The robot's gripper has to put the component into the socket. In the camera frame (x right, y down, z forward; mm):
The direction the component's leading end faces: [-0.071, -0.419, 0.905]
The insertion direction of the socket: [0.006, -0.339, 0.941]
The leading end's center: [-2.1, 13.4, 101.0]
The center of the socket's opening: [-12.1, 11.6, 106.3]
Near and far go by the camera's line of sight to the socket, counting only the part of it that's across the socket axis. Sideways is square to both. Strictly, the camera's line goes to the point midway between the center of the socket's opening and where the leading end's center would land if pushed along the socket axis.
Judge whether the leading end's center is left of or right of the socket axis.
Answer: right
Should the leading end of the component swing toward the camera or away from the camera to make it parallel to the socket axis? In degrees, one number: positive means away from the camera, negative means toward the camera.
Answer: 4
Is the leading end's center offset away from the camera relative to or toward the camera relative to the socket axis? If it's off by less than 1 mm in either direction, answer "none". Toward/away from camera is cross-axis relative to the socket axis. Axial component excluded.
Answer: toward
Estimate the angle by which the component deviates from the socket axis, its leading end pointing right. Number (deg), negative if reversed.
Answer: -5
